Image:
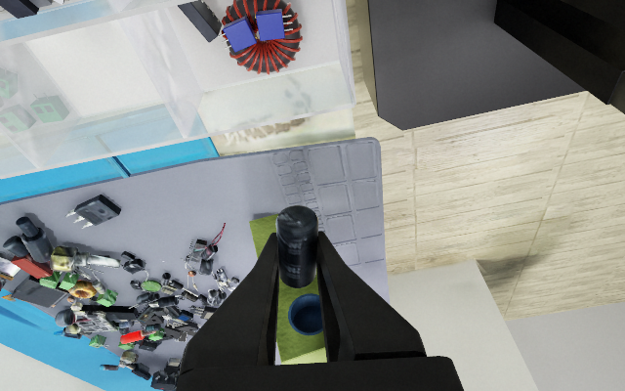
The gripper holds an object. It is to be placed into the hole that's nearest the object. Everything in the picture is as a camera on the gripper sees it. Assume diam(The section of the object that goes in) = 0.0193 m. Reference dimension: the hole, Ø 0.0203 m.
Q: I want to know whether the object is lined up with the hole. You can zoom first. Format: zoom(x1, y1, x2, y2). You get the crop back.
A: zoom(200, 160, 390, 350)
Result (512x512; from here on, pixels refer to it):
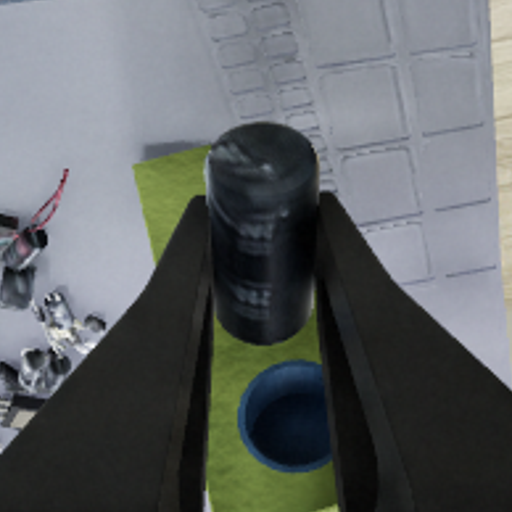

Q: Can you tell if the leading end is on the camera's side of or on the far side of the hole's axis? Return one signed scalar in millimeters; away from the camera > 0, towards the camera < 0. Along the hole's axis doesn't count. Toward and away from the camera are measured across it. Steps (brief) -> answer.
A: Leading end at (263, 308), hole at (296, 413)
Gap along the axis ≈ 15.7 mm
Pushed straight in, it lands at (270, 350)
Its miss has a component of 66.8 px away from the camera
Scale that way ≈ 4.63 px/mm
Offset = 66.8 / 4.63 = 14.4 mm
=> 14.4

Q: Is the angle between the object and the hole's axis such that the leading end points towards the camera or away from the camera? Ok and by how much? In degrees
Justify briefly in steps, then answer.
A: Leading end at (263, 308)
30 mm back along its center line: (261, 199)
If it were straight, that would be at (248, 212)
The difference has a component of 11.1 px away from the camera
At about 4.6 px/mm, that's 11.1 / 4.6 = 2.4 mm
Its back end leans asin(2.4 / 30) = 5° that way, so its leading end points towards the camera
=> 5° towards

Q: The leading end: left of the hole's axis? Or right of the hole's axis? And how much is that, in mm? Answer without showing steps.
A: 3.3 mm left

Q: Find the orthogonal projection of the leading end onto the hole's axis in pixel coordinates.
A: (290, 373)
